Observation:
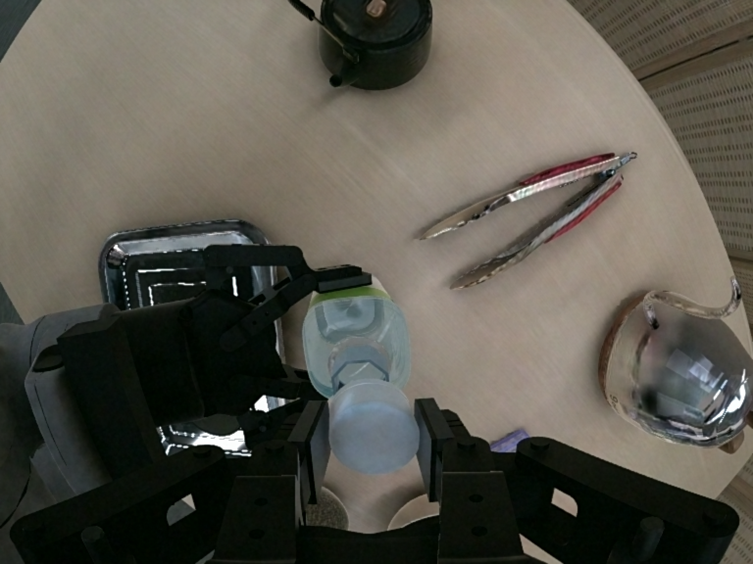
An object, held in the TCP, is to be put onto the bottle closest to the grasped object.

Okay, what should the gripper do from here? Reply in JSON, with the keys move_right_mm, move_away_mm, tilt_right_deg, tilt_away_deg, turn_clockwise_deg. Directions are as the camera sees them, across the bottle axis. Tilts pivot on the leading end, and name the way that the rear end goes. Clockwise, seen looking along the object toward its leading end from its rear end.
{"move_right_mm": -4.1, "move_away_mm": -0.4, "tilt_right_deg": 1, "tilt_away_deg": 2, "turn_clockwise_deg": 0}
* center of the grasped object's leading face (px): (370, 414)
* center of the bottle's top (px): (360, 386)
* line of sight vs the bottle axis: 28.1 deg
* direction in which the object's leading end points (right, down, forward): [-0.01, -0.16, 0.99]
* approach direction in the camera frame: [-0.02, -0.19, 0.98]
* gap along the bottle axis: 22.9 mm
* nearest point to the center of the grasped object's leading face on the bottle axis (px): (359, 413)
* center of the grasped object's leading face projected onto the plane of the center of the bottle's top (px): (369, 387)
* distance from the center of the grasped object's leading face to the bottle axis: 4.2 mm
